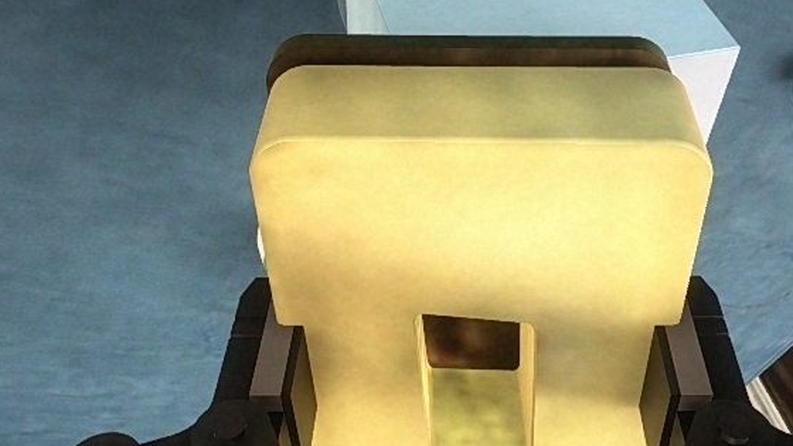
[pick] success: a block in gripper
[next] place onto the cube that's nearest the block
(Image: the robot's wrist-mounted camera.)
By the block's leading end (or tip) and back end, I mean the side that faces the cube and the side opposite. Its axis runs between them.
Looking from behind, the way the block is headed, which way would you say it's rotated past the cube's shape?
Counterclockwise.
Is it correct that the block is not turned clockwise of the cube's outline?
Yes
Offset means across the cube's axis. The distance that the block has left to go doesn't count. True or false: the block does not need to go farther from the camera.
False
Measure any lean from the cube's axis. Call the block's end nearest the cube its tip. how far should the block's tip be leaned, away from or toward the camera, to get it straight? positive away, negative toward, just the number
-14°
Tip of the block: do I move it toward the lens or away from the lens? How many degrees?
Toward the lens, 14°
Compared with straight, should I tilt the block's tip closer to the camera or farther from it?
Closer to the camera.
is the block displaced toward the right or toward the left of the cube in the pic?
toward the left
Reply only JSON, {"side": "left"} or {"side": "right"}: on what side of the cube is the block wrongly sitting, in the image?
{"side": "left"}
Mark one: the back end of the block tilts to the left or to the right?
left
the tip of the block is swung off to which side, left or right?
right
